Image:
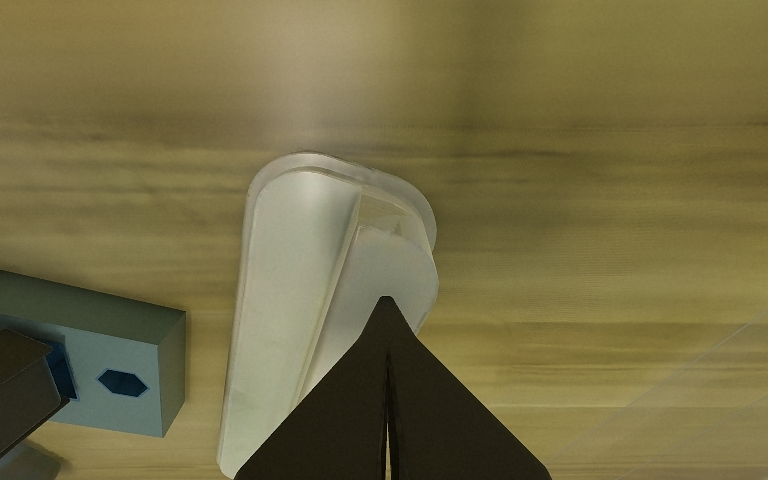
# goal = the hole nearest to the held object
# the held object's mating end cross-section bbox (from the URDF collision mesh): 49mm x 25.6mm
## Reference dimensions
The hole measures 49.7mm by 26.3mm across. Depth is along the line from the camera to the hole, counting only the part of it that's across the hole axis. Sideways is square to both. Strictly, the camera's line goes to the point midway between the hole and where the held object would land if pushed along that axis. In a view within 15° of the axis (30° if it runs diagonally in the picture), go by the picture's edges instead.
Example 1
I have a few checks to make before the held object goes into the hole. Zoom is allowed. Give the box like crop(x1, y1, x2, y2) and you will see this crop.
crop(0, 270, 160, 430)
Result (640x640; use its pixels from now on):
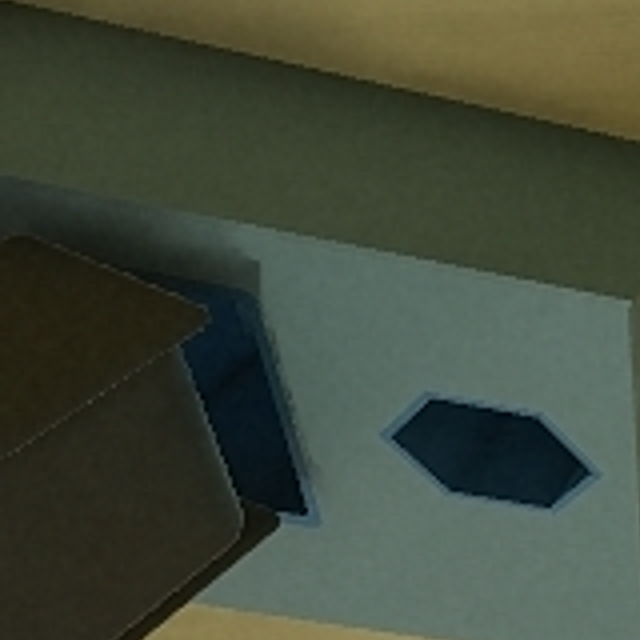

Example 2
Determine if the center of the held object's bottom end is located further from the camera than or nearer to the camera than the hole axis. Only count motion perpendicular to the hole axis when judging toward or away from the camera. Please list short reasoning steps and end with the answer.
Leading end at x=174, y=379, hole at x=170, y=398
Gap along the axis ≈ 2.4 mm
Pushed straight in, it lands at x=191, y=364
Its miss has a component of 43.4 px nearer to the camera
Scale that way ≈ 4.43 px/mm
Offset = 43.4 / 4.43 = 9.8 mm
Answer: nearer

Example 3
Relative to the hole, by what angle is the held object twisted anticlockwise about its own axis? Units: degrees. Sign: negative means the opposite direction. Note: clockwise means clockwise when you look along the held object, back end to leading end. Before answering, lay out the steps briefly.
Across its leading end, its midline runs from x=87, y=344 to x=260, y=415
Matched to the hole, that would run from x=87, y=343 to x=260, y=415
So it's rolled about 0°
Answer: 0

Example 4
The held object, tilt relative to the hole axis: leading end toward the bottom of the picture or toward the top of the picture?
down

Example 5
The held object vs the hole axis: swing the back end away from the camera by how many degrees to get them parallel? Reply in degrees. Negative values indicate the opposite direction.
-7

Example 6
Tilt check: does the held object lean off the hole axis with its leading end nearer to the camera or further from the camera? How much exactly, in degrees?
7 deg nearer

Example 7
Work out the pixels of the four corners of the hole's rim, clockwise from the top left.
x=4, y=256, x=245, y=302, x=310, y=517, x=104, y=483

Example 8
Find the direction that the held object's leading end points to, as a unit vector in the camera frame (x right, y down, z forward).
[0.19, -0.45, 0.88]

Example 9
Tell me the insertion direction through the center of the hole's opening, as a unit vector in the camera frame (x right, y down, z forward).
[-0.01, -0.51, 0.86]

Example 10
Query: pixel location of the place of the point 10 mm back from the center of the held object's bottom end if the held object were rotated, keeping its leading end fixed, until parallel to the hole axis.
x=94, y=450

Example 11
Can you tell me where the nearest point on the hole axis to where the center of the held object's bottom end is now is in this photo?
x=153, y=414
